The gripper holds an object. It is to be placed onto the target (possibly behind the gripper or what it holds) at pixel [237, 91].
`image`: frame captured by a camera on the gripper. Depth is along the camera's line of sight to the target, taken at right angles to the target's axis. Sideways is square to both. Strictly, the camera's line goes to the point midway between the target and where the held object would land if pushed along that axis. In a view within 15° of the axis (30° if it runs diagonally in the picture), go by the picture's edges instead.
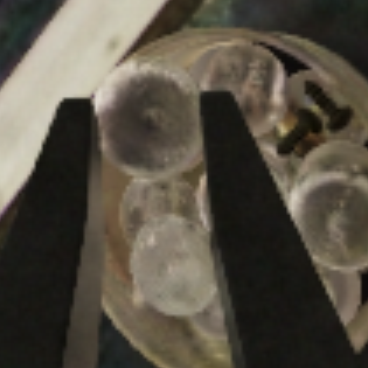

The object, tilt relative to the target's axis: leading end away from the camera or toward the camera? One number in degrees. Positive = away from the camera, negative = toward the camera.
+24
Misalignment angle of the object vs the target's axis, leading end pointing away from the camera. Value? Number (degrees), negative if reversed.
+24
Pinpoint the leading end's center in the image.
(150, 116)
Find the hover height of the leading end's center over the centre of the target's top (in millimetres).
34.7 mm
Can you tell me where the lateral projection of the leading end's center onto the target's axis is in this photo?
(148, 115)
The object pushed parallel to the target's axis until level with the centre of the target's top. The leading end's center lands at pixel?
(238, 92)
